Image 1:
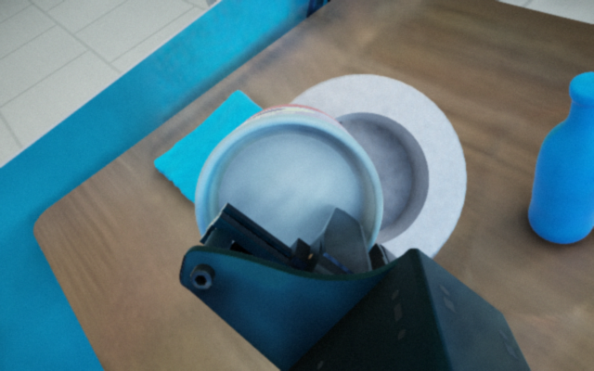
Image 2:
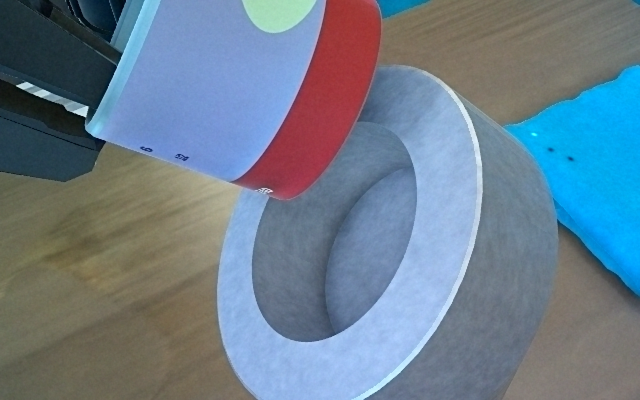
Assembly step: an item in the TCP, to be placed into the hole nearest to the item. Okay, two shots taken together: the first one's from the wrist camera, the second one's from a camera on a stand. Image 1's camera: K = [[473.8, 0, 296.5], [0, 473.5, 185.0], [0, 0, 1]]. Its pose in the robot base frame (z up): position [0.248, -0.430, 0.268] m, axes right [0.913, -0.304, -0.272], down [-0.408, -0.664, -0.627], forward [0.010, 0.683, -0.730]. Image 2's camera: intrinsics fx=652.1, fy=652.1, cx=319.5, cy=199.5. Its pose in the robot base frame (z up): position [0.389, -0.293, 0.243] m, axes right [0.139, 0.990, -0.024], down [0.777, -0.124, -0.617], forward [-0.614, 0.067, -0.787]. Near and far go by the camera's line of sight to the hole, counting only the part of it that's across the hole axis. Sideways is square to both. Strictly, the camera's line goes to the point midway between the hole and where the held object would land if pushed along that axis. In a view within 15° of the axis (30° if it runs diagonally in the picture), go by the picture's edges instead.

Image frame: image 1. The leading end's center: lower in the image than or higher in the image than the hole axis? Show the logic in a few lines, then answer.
Leading end at [291, 173], hole at [362, 179]
Gap along the axis ≈ 13.1 mm
Pushed straight in, it lands at [291, 173]
Its miss has a component of 6.6 px toward the top of the picture
Scale that way ≈ 2.04 px/mm
Offset = 6.6 / 2.04 = 3.2 mm
=> higher
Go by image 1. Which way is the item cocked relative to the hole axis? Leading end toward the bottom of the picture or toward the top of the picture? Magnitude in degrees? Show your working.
Leading end at [291, 173]
50 mm back along its center line: [289, 205]
If it were straight, that would be at [292, 172]
The difference has a component of 33.1 px toward the bottom of the picture
At about 2.8 px/mm, that's 33.1 / 2.8 = 11.8 mm
Its tail end leans asin(11.8 / 50) = 14° that way, so its leading end points toward the top of the picture
=> 14° up
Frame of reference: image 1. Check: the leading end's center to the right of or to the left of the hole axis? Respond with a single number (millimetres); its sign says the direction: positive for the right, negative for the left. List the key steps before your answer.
Leading end at [291, 173], hole at [362, 179]
Gap along the axis ≈ 13.1 mm
Pushed straight in, it lands at [291, 173]
Its miss has a component of 71.1 px to the left
Scale that way ≈ 2.04 px/mm
Offset = 71.1 / 2.04 = 34.9 mm
=> -34.9
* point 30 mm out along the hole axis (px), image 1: [373, 180]
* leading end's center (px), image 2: [318, 97]
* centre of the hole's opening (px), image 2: [325, 226]
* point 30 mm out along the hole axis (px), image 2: [242, 188]
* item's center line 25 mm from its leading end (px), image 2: [241, 61]
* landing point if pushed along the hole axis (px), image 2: [349, 117]
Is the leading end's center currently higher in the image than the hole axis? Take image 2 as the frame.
yes
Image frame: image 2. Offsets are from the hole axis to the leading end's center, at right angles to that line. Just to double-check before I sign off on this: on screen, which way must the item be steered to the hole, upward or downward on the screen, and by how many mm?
Downward, 31.7 mm
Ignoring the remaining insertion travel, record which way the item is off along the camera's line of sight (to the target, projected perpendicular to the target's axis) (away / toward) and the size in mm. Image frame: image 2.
Away, 14.8 mm
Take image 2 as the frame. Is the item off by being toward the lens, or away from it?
Away from the lens, 14.8 mm.
